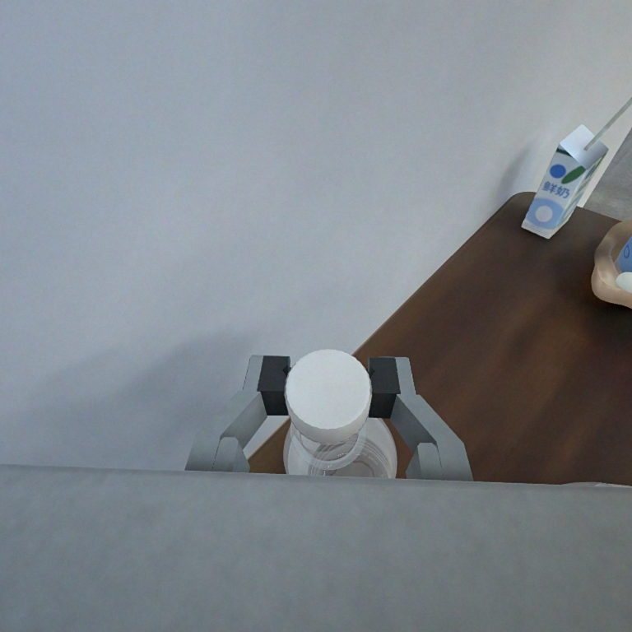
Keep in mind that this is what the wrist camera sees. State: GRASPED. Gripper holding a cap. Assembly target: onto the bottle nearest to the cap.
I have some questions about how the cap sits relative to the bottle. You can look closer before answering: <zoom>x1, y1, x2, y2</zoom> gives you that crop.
<zoom>270, 320, 460, 510</zoom>
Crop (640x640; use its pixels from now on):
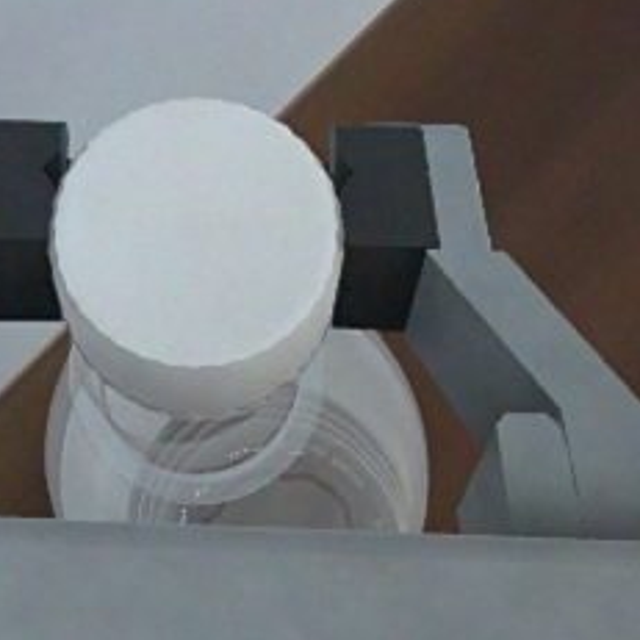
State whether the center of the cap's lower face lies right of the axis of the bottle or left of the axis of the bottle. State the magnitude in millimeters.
right, 3.7 mm
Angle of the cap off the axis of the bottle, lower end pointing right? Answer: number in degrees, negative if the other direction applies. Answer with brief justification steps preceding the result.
Lower end at x=197, y=281
10 mm back along its center line: x=196, y=250
If it were straight, that would be at x=186, y=250
The difference has a component of 8.9 px right
At about 9.25 px/mm, that's 8.9 / 9.25 = 1.0 mm
Its rear end leans asin(1.0 / 10) = 6° that way, so its lower end points left
Final answer: -6
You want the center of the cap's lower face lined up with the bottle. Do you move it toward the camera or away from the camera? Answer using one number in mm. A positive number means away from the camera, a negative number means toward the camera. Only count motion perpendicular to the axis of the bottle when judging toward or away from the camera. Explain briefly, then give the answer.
Lower end at x=197, y=281, bottle at x=194, y=360
Gap along the axis ≈ 18.3 mm
Pushed straight on, it lands at x=214, y=330
Its miss has a component of 20.7 px away from the camera
Scale that way ≈ 7.8 px/mm
Offset = 20.7 / 7.8 = 2.7 mm
Final answer: -2.7
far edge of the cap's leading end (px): x=151, y=166
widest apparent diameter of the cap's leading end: 270 px
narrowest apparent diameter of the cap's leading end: 262 px
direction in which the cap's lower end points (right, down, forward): [0.05, 0.56, 0.83]
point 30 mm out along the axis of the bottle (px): x=160, y=280
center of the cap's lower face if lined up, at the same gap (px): x=175, y=315
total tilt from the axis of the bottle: 6°
